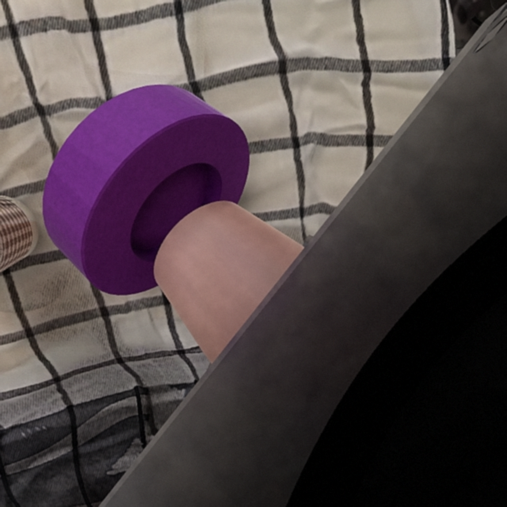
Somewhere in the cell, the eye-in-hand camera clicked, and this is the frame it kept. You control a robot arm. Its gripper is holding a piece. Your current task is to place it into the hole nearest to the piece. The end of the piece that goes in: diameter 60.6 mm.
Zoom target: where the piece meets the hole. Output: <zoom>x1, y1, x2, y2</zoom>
<zoom>70, 150, 280, 360</zoom>
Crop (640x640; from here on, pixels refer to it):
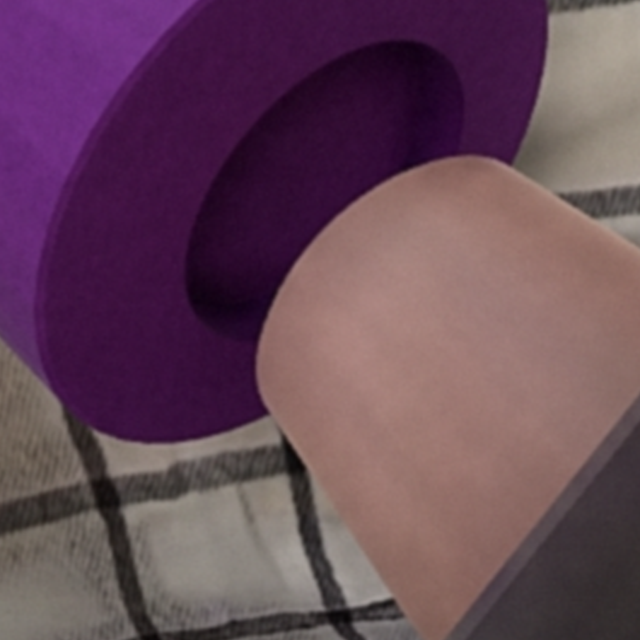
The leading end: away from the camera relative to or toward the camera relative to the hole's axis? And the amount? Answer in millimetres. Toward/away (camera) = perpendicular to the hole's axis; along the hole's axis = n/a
5 mm away
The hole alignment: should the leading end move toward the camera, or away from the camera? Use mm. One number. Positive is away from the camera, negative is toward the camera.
-5
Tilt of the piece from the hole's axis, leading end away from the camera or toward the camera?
away
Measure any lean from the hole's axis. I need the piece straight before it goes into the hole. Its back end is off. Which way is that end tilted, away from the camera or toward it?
Toward the camera.
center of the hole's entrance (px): [338, 199]
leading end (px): [399, 294]
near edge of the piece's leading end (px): [316, 226]
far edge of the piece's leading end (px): [461, 345]
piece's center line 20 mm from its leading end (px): [472, 364]
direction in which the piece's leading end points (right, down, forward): [-0.68, -0.59, 0.44]
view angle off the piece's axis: 57°
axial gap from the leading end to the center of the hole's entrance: 19 mm
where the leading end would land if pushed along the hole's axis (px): [328, 233]
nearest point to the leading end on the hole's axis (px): [411, 260]
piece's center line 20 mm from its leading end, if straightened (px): [481, 364]
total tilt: 8°
